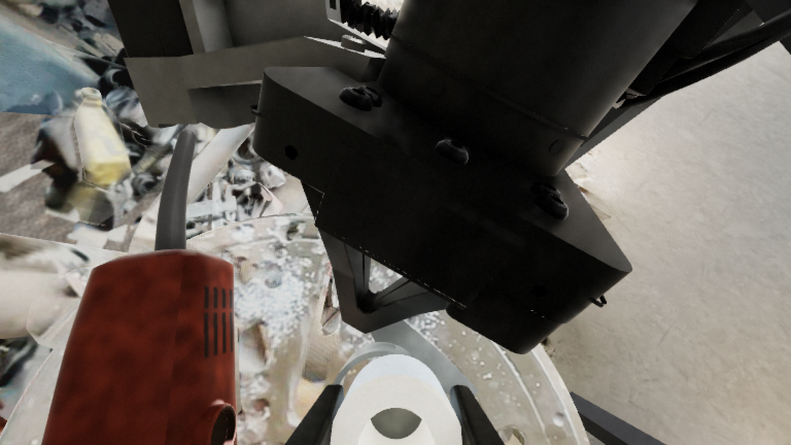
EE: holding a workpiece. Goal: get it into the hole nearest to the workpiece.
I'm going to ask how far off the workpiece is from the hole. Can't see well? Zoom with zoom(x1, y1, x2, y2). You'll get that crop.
zoom(290, 245, 490, 445)
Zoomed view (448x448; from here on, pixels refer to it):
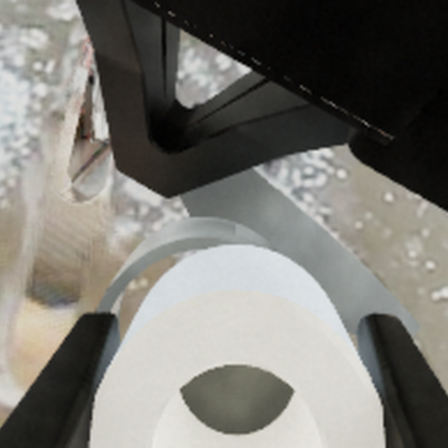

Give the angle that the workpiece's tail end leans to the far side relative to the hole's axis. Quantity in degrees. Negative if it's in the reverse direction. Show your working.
If it were straight, the workpiece would be seen about 18° from end-on
It's seen about 17° from end-on
Its tail end leans 18 - 17 = 1° to the near side, so its leading end points to the far side
Final answer: -1

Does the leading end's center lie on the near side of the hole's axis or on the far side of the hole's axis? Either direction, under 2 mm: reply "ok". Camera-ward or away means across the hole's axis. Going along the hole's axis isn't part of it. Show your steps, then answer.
Leading end at (237, 361), hole at (201, 361)
Gap along the axis ≈ 9.4 mm
Pushed straight in, it lands at (236, 341)
Its miss has a component of 22.1 px to the near side
Scale that way ≈ 6.55 px/mm
Offset = 22.1 / 6.55 = 3.4 mm
Final answer: Near side
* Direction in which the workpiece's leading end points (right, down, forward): [0.00, 0.25, 0.97]
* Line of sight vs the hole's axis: 18°
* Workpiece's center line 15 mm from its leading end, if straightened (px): (237, 402)
